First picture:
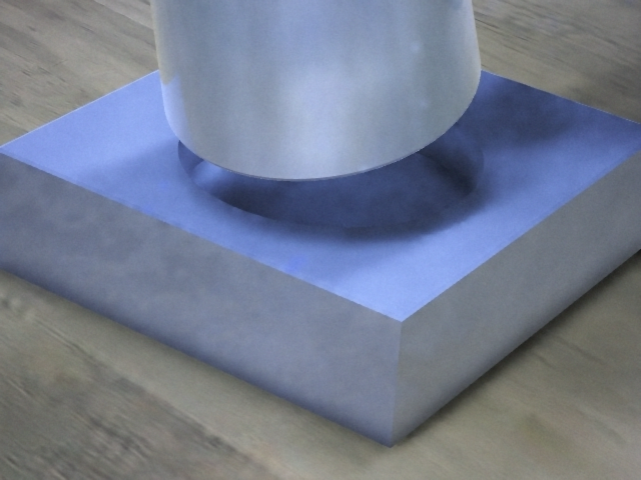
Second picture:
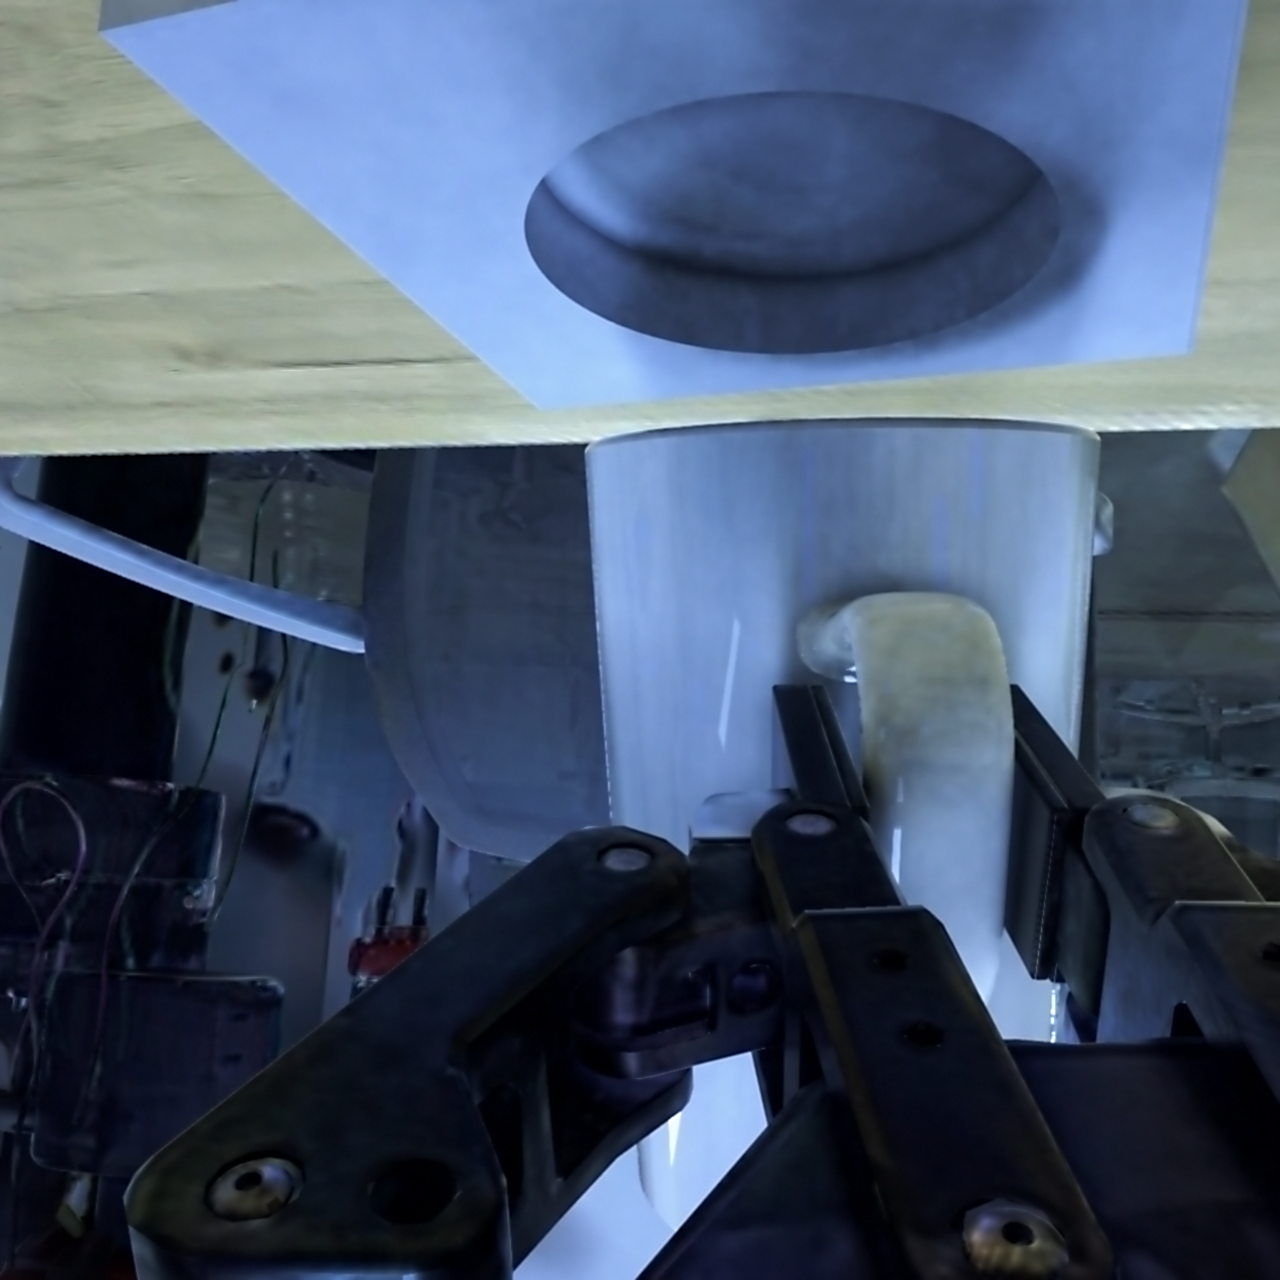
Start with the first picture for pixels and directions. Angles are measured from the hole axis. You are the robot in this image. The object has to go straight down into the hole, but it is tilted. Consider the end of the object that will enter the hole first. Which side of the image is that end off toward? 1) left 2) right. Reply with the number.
2
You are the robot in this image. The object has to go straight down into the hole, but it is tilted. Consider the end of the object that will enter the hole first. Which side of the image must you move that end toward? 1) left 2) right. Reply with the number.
1
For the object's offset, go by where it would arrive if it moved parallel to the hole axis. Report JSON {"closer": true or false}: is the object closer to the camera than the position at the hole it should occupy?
{"closer": true}
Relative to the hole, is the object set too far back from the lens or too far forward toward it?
Too far forward toward the lens, 15.4 mm.
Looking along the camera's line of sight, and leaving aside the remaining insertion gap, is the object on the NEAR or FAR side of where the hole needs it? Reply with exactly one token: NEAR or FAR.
NEAR
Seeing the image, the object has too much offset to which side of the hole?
The left
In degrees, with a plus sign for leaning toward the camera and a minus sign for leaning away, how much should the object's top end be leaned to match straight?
-11°
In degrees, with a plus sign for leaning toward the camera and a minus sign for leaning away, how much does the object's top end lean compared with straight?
+11°
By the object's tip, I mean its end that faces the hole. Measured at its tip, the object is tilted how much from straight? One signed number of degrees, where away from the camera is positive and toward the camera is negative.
+11°
